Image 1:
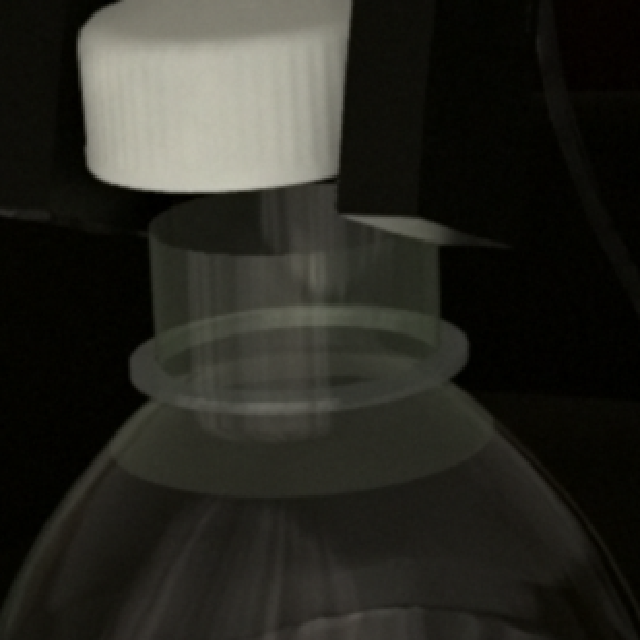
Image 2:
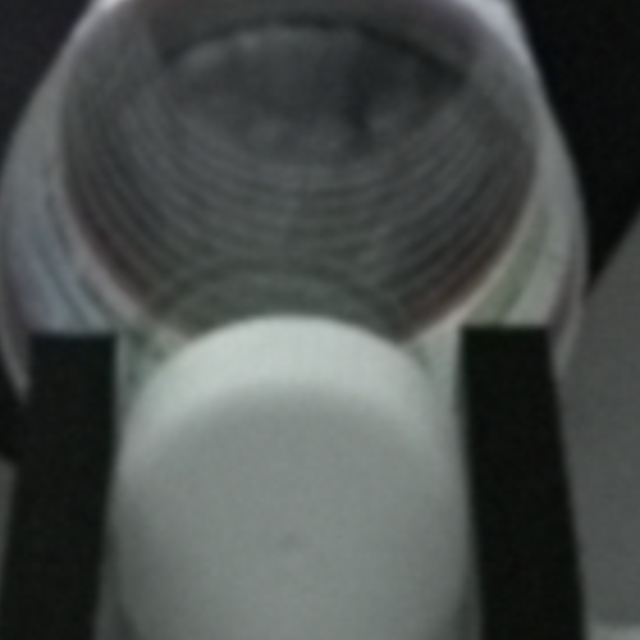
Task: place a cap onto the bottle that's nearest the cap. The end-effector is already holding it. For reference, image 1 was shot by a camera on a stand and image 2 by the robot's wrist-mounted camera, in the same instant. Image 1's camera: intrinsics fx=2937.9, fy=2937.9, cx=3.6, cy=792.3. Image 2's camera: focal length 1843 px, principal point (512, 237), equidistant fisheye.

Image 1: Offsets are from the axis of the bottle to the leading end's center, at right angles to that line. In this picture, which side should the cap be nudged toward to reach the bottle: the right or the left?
It should be nudged toward the right.

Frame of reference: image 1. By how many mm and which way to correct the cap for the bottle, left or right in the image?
2.7 mm right

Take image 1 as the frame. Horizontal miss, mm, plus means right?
-2.7 mm

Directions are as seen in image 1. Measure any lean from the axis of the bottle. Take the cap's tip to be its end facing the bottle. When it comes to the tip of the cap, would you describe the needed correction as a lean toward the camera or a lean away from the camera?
Toward

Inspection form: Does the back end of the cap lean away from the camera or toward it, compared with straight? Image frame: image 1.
The back end leans 2° toward the camera.
